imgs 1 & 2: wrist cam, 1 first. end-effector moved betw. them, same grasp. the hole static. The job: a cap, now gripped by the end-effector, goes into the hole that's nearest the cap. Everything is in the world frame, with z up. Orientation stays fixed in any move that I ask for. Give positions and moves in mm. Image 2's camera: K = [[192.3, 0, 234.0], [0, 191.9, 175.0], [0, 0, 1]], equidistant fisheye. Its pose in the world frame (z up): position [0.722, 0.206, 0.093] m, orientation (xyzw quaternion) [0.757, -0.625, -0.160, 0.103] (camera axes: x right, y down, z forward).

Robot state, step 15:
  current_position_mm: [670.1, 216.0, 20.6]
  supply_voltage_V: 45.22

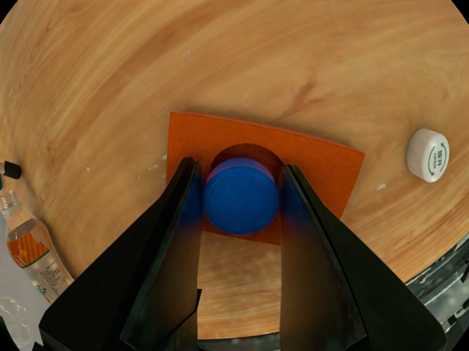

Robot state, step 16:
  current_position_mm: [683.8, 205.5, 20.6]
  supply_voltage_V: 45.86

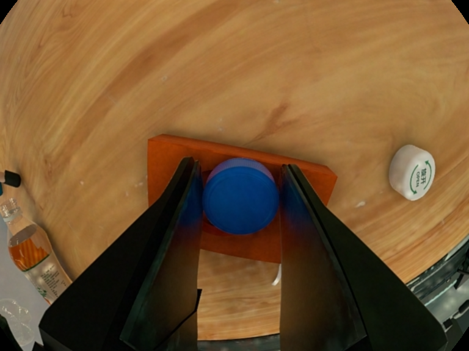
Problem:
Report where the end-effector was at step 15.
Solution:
[670.1, 216.0, 20.6]
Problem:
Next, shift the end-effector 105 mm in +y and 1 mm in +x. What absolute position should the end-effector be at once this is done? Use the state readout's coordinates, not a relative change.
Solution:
[684.8, 310.5, 20.6]
